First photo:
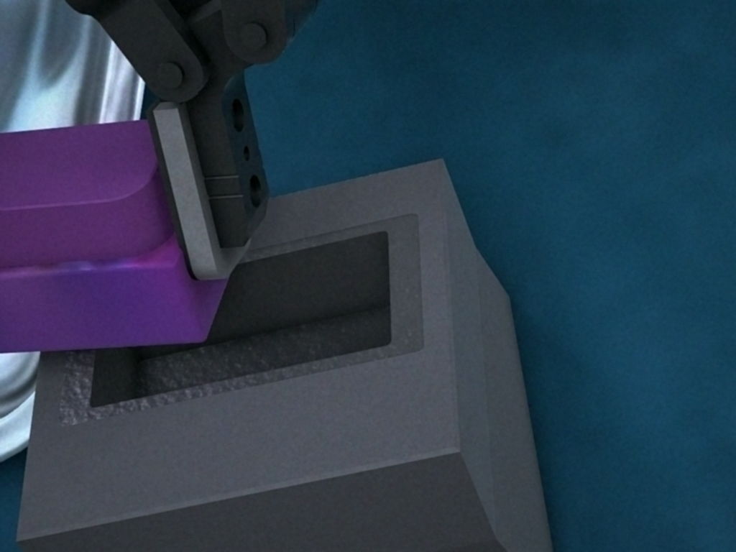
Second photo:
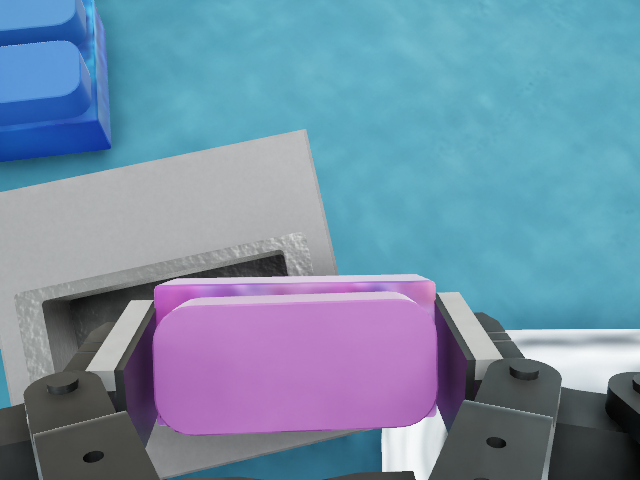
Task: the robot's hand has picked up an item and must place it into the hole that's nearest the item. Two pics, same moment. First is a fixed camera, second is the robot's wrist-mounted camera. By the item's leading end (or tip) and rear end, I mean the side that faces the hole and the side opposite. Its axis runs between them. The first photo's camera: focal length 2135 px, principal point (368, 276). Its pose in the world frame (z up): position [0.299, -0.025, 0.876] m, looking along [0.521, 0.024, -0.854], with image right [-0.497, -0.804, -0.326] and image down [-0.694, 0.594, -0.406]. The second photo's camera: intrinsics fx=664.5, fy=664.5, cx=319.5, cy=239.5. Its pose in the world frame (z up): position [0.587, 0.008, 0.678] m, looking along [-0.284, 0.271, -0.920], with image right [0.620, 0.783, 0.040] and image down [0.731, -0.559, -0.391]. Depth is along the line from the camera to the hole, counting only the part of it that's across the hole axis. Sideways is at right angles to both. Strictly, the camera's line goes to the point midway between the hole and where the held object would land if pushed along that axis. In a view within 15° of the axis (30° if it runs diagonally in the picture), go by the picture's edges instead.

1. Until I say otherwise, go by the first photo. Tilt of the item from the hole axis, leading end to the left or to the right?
left
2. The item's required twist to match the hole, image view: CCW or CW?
CCW
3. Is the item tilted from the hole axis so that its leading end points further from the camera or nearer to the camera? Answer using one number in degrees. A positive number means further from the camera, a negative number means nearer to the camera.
-4
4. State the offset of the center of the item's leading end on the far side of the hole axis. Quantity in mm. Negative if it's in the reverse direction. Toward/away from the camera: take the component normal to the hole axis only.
+18.0
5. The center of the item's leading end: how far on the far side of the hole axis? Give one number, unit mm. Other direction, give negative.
+18.0
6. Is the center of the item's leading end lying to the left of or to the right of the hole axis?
left
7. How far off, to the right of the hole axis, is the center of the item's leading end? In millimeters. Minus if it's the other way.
-25.8
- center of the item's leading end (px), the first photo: (89, 301)
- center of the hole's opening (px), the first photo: (240, 318)
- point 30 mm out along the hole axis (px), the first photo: (190, 216)
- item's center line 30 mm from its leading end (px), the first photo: (37, 190)
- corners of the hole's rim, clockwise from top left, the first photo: (101, 294), (388, 229), (391, 344), (89, 409)
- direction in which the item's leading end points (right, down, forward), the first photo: [0.26, 0.74, 0.62]
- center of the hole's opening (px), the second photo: (175, 336)
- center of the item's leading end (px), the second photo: (297, 337)
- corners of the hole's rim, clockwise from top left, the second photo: (40, 301), (282, 248), (309, 370), (65, 426)
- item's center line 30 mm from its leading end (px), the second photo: (299, 361)
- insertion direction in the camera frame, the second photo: [-0.05, 0.08, 1.00]
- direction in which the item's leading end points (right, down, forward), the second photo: [-0.05, -0.02, 1.00]
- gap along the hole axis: 7.6 mm
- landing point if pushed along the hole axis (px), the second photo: (297, 335)
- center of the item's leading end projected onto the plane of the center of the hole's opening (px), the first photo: (102, 325)
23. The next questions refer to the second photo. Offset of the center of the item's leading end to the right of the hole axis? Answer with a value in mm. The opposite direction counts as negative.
+31.5
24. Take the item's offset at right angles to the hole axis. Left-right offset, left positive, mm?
-31.5 mm
